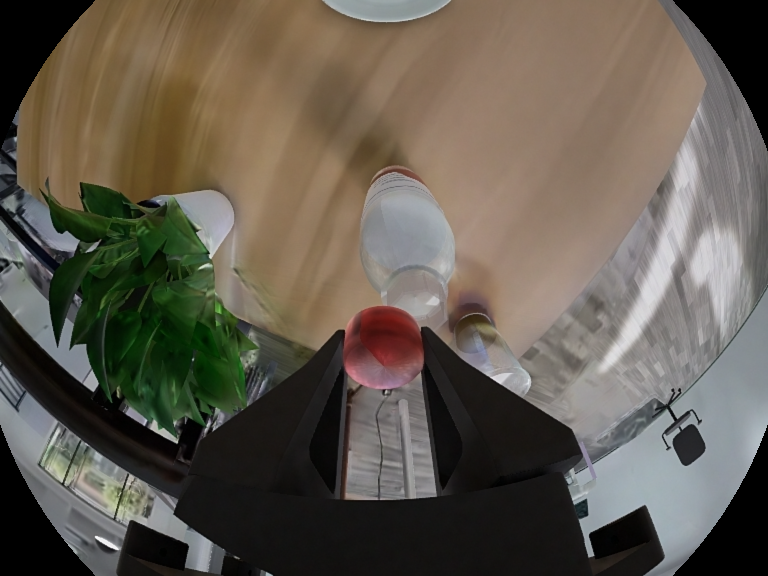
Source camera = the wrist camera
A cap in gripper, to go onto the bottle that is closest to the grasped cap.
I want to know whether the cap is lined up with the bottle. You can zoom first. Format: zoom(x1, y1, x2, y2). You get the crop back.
zoom(270, 250, 460, 440)
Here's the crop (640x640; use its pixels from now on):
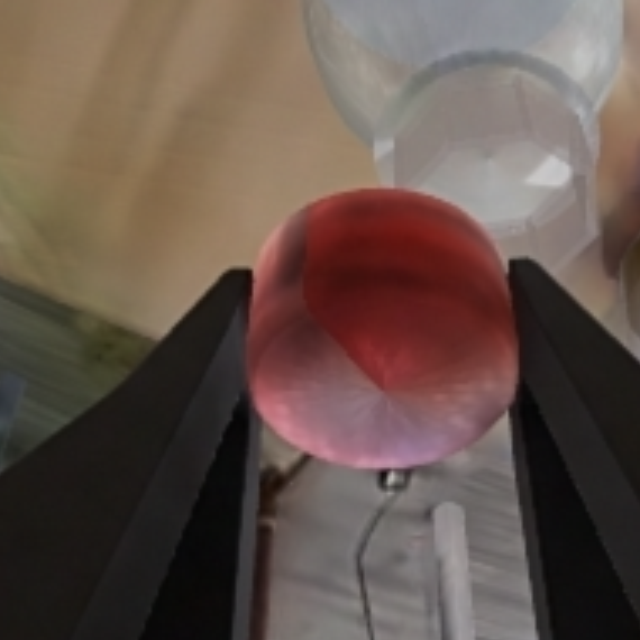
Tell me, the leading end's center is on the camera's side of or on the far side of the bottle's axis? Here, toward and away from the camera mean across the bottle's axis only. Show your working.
Leading end at (381, 290), bottle at (498, 218)
Gap along the axis ≈ 5.3 mm
Pushed straight on, it lands at (380, 262)
Its miss has a component of 34.4 px away from the camera
Scale that way ≈ 5.92 px/mm
Offset = 34.4 / 5.92 = 5.8 mm
Answer: far side
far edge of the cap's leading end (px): (393, 376)
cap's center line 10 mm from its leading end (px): (383, 347)
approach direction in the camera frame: [-0.01, -0.55, 0.84]
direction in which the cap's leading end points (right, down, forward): [-0.03, -0.54, 0.84]
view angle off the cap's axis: 43 degrees
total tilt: 1 degree
